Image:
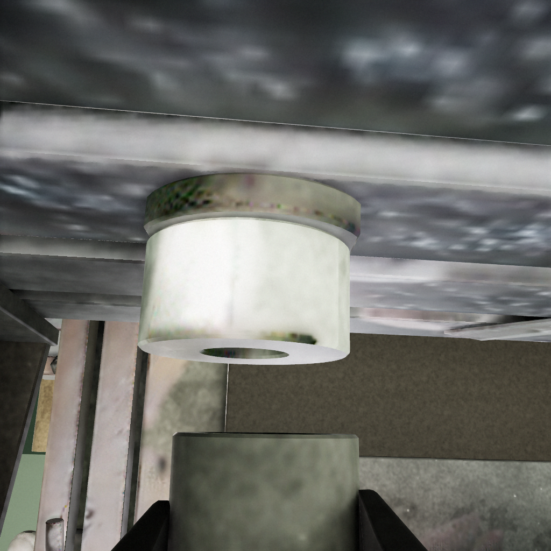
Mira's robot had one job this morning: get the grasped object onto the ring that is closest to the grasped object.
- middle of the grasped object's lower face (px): (265, 433)
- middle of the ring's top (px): (244, 353)
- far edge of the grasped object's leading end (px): (264, 432)
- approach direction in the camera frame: [0.03, -0.97, 0.25]
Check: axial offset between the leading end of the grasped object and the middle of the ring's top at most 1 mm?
no
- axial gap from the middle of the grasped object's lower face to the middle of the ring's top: 15 mm
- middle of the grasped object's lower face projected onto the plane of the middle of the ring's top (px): (268, 354)
